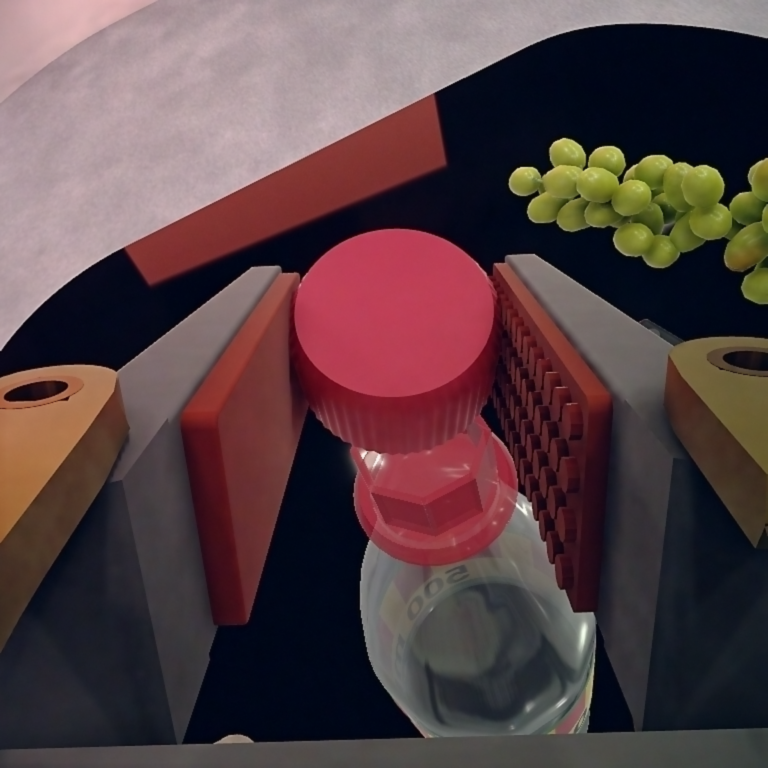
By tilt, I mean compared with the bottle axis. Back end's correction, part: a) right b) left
b

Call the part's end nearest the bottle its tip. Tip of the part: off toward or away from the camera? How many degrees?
Away, 12°

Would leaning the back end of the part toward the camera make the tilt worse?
Yes

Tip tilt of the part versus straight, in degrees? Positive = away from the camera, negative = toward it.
+12°

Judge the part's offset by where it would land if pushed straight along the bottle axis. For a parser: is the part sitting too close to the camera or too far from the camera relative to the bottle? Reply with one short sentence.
It is too far from the camera.
